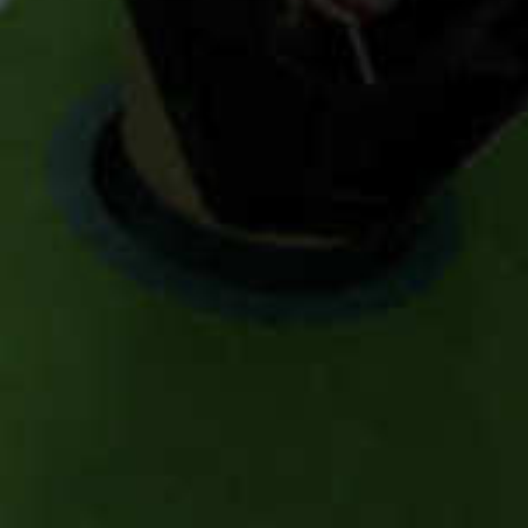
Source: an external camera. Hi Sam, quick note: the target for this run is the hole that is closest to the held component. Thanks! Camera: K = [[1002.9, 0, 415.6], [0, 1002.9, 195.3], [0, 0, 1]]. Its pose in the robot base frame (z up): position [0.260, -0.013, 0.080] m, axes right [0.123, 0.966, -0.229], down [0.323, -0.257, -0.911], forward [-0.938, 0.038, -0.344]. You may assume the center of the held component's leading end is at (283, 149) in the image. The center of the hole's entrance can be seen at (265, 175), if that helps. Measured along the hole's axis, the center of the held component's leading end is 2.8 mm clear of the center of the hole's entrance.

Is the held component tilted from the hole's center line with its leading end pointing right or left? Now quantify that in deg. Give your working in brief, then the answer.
Leading end at (283, 149)
10 mm back along its center line: (299, 42)
If it were straight, that would be at (308, 42)
The difference has a component of 9.0 px left
At about 13.56 px/mm, that's 9.0 / 13.56 = 0.7 mm
Its back end leans asin(0.7 / 10) = 4° that way, so its leading end points right
=> Right, 4°
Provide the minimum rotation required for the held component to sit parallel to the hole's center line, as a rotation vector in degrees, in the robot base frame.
[-4, -1, 2]
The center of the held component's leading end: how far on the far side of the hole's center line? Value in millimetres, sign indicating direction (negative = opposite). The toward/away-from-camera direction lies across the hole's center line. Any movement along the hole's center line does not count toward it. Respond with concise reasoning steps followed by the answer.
Leading end at (283, 149), hole at (265, 175)
Gap along the axis ≈ 2.8 mm
Pushed straight in, it lands at (276, 177)
Its miss has a component of 1.4 px away from the camera
Scale that way ≈ 7.23 px/mm
Offset = 1.4 / 7.23 = 0.2 mm
=> 0.2
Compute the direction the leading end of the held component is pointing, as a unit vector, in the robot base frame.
[-0.34, -0.37, -0.86]
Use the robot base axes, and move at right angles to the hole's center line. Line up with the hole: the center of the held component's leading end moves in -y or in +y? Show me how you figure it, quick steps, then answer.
Move right ≈ -0.9 mm, along [0.06, 0.88, -0.48]
Move away from the camera ≈ -0.2 mm, along [-0.95, 0.20, 0.26]
y: -0.9 × 0.88 + -0.2 × 0.2 = -0.8 mm
=> -y
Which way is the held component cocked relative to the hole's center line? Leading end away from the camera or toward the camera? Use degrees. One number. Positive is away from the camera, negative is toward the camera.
1
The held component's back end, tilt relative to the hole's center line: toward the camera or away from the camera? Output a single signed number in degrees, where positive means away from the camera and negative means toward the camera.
-1
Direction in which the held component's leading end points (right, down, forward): [-0.20, 0.77, 0.60]
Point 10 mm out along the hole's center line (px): (289, 72)
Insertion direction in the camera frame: [-0.27, 0.77, 0.57]
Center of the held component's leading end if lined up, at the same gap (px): (271, 148)
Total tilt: 4°
